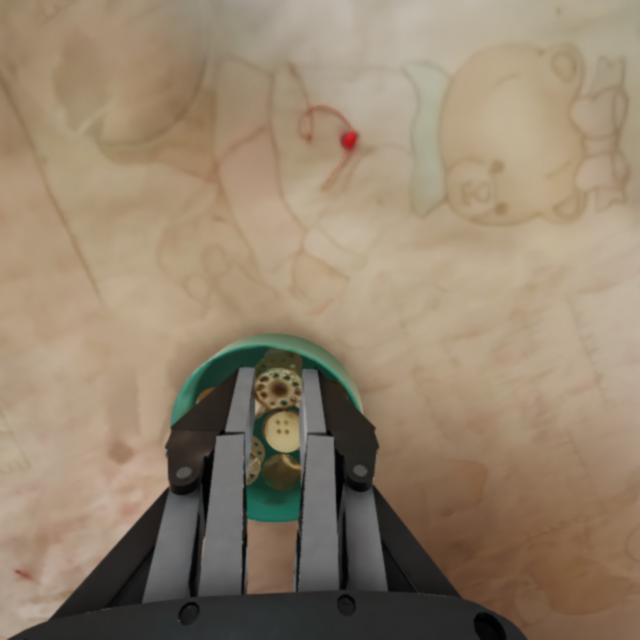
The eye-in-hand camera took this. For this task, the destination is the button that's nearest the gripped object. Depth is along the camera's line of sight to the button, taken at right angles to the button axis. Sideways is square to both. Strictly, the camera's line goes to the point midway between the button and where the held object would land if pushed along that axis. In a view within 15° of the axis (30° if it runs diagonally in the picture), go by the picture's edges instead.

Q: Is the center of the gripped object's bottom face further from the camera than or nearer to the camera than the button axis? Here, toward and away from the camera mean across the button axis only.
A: Further

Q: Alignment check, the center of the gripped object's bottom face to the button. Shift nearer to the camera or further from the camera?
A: Nearer

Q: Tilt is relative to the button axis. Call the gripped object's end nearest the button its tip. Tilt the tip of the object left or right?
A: Right

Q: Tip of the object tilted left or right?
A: Left

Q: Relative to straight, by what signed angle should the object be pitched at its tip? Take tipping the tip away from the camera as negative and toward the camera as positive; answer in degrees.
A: -9°
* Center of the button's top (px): (282, 363)
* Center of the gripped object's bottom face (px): (278, 374)
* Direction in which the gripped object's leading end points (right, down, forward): [-0.08, -0.44, 0.89]
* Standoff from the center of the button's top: 8 mm
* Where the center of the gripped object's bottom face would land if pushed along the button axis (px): (281, 367)
